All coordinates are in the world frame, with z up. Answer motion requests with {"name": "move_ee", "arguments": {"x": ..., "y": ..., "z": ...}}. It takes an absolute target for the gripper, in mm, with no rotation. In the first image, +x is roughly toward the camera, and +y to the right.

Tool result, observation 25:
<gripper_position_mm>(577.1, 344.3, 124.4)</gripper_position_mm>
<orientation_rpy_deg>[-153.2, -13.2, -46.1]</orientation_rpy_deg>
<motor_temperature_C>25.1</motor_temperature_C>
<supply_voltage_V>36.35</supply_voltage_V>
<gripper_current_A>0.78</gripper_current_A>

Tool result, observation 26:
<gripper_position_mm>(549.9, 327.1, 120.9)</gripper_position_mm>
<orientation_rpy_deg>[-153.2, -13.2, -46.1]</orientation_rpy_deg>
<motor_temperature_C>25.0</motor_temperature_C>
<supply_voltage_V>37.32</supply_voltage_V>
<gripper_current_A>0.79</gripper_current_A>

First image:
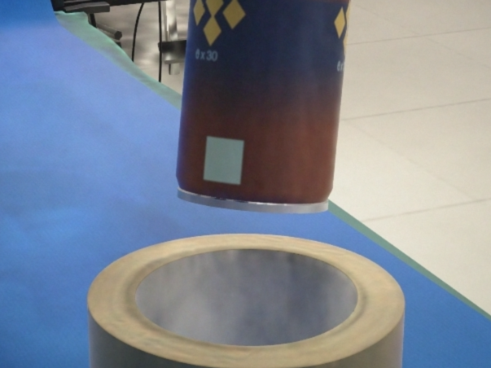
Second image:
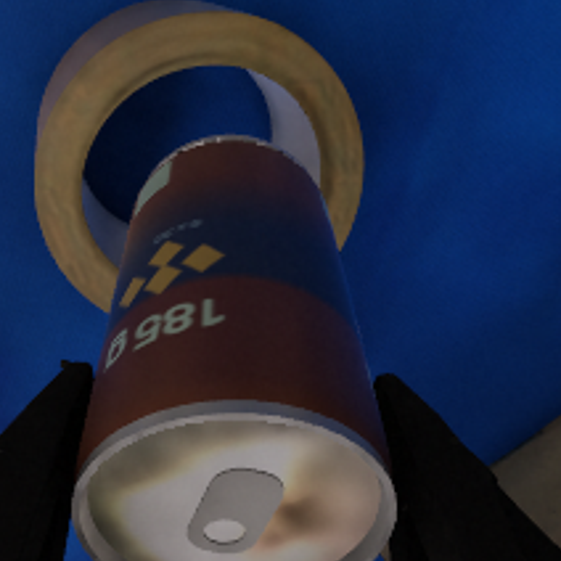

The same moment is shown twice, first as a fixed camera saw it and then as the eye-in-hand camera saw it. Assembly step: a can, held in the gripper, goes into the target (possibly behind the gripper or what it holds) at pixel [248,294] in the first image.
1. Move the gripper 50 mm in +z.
{"name": "move_ee", "arguments": {"x": 549.9, "y": 327.1, "z": 170.9}}

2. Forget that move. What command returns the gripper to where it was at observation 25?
{"name": "move_ee", "arguments": {"x": 577.1, "y": 344.3, "z": 124.4}}

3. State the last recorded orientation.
[-153.2, -13.2, -46.1]

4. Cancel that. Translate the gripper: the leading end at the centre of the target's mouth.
{"name": "move_ee", "arguments": {"x": 549.6, "y": 326.4, "z": 87.0}}
